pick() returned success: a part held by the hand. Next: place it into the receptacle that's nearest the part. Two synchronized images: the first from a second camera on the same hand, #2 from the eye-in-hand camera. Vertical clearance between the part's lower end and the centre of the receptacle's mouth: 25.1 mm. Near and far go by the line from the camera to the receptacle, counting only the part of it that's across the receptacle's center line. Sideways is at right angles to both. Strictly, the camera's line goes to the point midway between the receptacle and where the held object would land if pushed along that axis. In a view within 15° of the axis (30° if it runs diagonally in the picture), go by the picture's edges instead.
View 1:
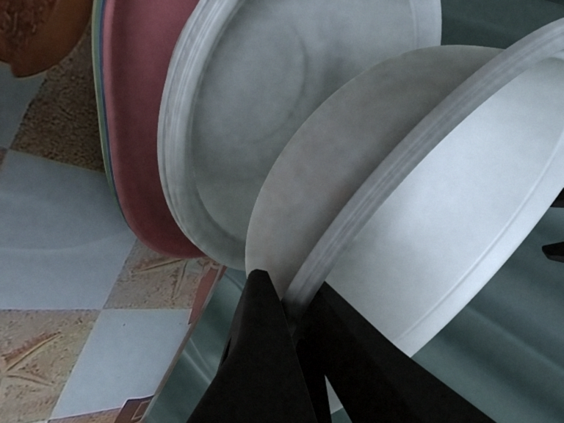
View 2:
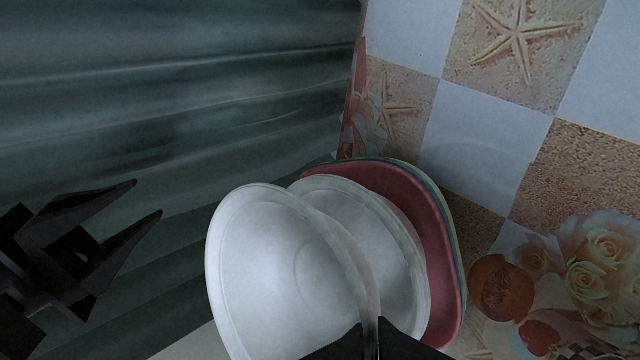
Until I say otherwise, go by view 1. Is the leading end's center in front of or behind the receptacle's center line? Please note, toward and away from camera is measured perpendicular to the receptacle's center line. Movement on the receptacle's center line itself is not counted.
in front
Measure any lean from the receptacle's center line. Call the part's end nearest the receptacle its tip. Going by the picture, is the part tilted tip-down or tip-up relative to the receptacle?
tip-up
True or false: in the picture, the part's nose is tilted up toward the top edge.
True
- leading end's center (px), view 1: (347, 176)
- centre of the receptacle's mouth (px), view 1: (331, 119)
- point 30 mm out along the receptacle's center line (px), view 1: (395, 151)
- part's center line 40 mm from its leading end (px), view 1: (441, 252)
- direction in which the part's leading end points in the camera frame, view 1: [-0.61, -0.59, 0.52]
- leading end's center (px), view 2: (325, 281)
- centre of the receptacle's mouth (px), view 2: (335, 271)
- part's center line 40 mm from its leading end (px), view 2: (276, 305)
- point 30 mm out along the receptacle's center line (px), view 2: (305, 292)
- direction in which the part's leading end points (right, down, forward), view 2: [0.69, -0.15, 0.71]
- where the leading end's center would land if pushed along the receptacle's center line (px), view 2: (351, 264)
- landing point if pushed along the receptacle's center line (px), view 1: (296, 146)
